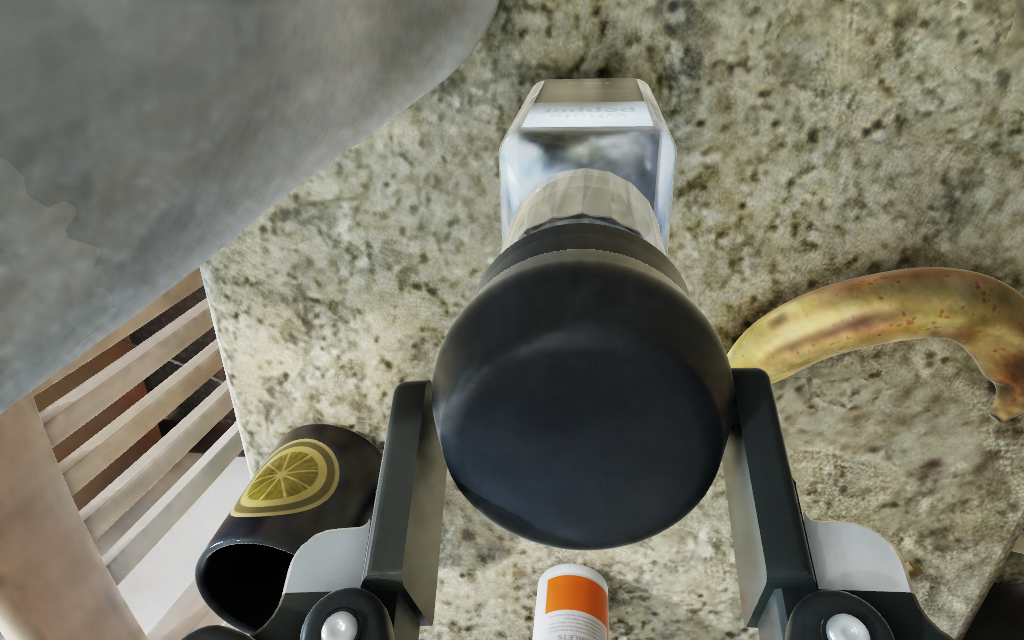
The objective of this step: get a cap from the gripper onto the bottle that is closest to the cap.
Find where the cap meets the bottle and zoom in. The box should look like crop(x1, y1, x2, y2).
crop(390, 80, 810, 500)
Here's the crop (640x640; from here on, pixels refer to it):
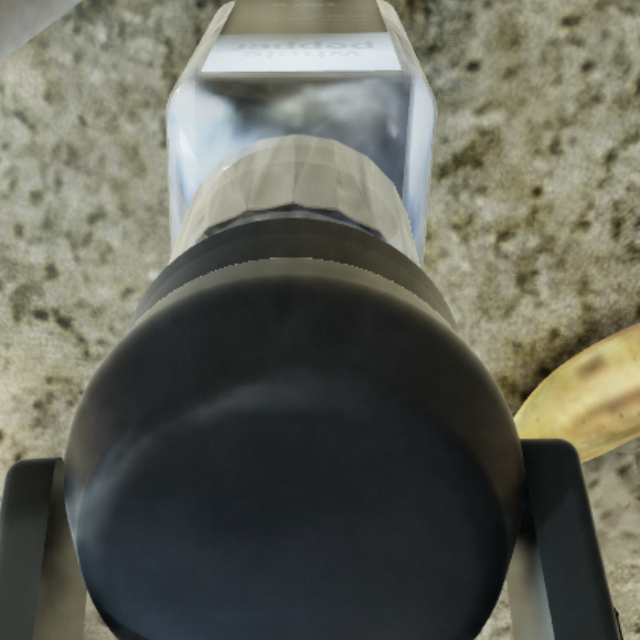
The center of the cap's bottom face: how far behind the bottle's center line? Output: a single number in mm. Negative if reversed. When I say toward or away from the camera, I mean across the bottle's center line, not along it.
-2.9
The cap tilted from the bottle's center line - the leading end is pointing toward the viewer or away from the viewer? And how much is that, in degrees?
Away, 1°
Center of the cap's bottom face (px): (289, 378)
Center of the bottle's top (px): (289, 338)
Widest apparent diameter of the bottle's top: 270 px
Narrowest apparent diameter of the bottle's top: 239 px
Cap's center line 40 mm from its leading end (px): (287, 557)
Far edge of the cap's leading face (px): (282, 515)
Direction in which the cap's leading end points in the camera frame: [0.10, -0.46, 0.88]
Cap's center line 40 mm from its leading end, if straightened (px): (280, 562)
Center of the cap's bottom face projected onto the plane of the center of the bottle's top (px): (292, 321)
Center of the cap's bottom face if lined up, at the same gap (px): (286, 396)
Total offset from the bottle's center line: 3.0 mm
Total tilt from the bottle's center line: 1°
